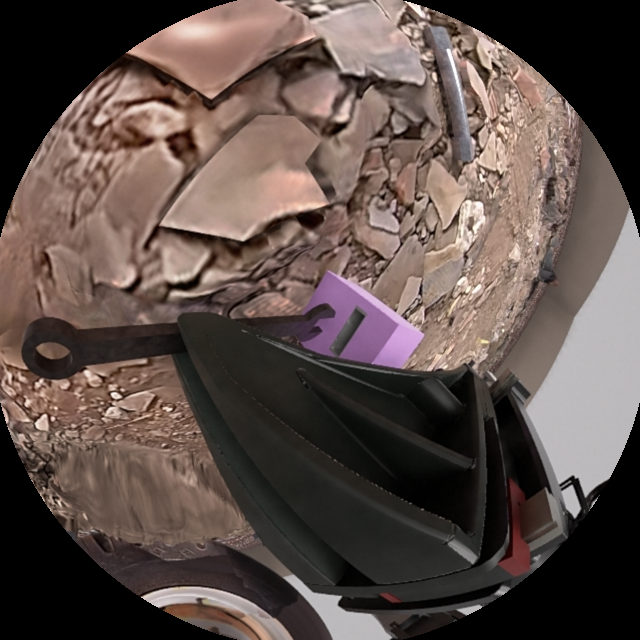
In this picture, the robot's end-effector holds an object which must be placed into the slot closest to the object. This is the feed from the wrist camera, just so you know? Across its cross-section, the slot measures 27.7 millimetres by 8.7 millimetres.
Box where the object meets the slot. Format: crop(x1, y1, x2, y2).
crop(230, 220, 430, 420)
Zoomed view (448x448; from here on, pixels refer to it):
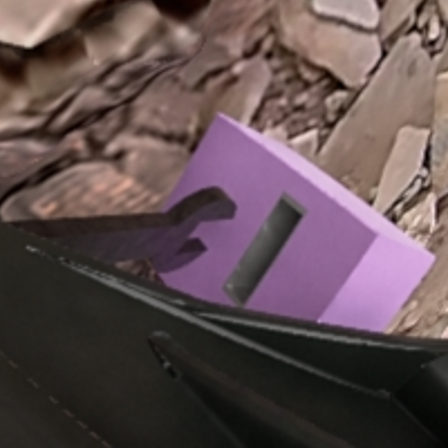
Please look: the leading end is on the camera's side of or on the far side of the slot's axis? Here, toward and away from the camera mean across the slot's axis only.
far side
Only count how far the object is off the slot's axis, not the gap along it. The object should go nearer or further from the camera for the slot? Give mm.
Nearer, 3.0 mm.
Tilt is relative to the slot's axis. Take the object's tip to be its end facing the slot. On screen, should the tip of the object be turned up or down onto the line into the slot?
down
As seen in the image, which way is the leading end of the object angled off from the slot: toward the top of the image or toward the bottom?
top
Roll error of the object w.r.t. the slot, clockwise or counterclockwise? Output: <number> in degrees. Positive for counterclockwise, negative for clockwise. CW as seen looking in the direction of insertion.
-11
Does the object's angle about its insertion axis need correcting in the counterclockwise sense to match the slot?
Yes.
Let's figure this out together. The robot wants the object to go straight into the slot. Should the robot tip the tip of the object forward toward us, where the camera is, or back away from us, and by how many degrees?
Forward toward us, 15 degrees.
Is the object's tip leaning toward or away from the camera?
It's leaning away from the camera.
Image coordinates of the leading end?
(215, 228)
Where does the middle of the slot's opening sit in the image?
(262, 251)
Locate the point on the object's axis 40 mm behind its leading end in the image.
(90, 242)
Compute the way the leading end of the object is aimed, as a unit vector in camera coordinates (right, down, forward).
[0.56, -0.05, 0.83]
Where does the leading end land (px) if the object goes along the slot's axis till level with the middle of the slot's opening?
(256, 239)
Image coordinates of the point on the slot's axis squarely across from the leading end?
(221, 241)
